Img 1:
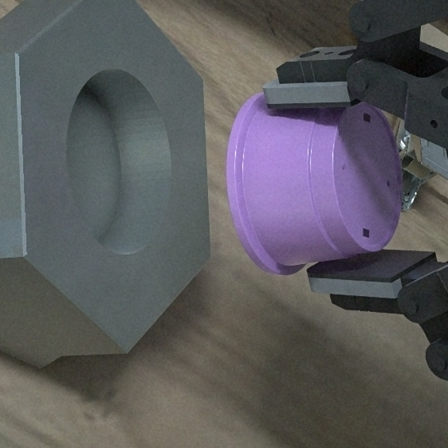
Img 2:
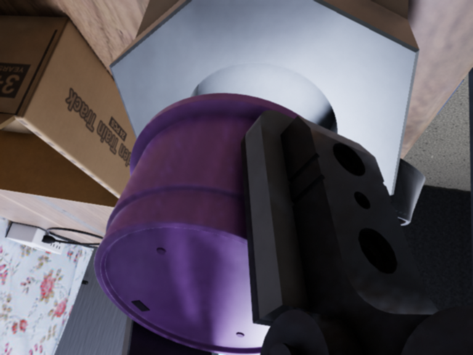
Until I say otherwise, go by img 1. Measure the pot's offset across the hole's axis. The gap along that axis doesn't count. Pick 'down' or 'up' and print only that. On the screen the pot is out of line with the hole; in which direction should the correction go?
up
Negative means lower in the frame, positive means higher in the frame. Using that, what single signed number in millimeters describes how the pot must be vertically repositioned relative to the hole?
+11.5 mm
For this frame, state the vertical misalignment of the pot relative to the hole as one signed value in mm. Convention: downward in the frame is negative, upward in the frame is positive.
-11.5 mm
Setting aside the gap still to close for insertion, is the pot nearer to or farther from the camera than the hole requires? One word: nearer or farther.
farther
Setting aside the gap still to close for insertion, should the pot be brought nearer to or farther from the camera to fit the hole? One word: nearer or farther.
nearer
